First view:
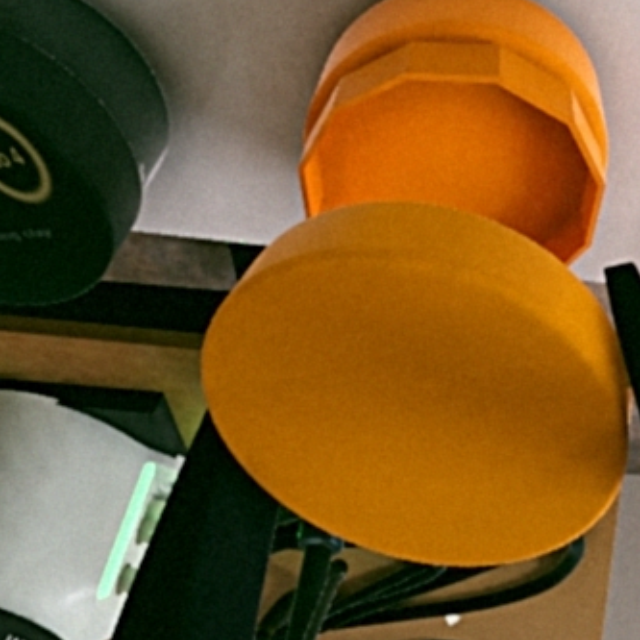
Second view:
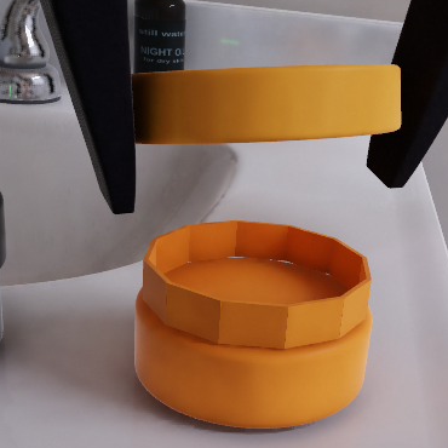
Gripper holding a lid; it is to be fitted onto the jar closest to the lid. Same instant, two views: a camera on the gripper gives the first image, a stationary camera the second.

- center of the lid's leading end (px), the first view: (421, 370)
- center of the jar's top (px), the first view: (447, 208)
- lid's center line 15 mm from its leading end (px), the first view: (401, 430)
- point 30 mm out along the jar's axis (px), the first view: (436, 312)
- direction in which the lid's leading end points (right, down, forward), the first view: [0.24, -0.55, 0.80]
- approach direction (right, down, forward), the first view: [0.11, -0.70, 0.70]
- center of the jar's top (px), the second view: (259, 257)
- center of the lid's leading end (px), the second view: (261, 134)
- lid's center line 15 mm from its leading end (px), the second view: (257, 75)
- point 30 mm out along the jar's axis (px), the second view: (267, 157)
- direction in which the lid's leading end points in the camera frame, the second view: [0.04, 0.96, 0.26]
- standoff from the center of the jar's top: 38.0 mm
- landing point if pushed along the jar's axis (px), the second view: (251, 267)
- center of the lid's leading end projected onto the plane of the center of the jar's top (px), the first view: (437, 234)
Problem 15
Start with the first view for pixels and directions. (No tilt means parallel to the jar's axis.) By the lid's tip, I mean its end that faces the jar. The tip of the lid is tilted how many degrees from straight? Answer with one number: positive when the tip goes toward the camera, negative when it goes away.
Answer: -10°
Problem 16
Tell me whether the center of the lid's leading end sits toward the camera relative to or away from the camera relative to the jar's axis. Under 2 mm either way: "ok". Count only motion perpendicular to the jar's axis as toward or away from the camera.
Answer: away
